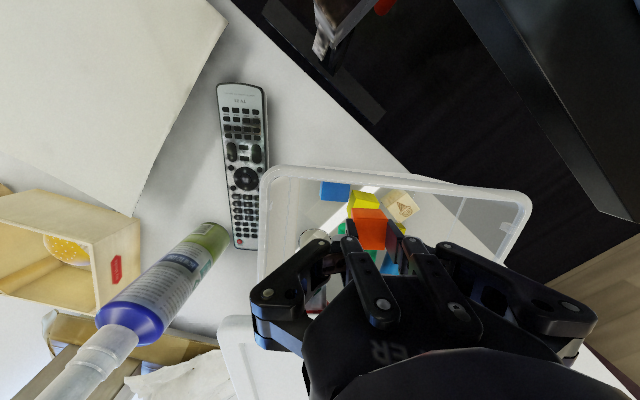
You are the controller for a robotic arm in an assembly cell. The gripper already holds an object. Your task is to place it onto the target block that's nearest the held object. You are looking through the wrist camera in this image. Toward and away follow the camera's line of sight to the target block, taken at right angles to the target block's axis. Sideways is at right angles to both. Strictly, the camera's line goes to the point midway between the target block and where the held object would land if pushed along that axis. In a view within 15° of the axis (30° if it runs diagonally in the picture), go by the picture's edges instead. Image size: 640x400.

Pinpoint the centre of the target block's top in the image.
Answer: (364, 212)
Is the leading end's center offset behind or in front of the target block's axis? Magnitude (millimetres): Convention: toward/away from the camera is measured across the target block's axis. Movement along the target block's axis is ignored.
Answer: 11.6 mm in front
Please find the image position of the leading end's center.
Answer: (364, 222)
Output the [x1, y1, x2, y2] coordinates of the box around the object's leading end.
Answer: [349, 207, 380, 236]
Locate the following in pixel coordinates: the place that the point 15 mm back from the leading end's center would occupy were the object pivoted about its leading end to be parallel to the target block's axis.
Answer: (368, 230)
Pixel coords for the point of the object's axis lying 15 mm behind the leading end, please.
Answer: (367, 228)
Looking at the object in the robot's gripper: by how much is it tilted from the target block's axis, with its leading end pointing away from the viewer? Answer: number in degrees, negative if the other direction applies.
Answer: +7
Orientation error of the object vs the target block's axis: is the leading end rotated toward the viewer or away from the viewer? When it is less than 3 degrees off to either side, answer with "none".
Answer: away
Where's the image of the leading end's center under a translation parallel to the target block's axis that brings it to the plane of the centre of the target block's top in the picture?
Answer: (357, 205)
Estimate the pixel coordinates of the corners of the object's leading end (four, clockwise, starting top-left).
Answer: (351, 207), (380, 208), (377, 236), (349, 235)
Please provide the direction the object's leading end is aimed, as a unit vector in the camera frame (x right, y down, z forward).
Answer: [0.05, -0.27, 0.96]
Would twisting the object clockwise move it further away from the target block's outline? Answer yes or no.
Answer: No
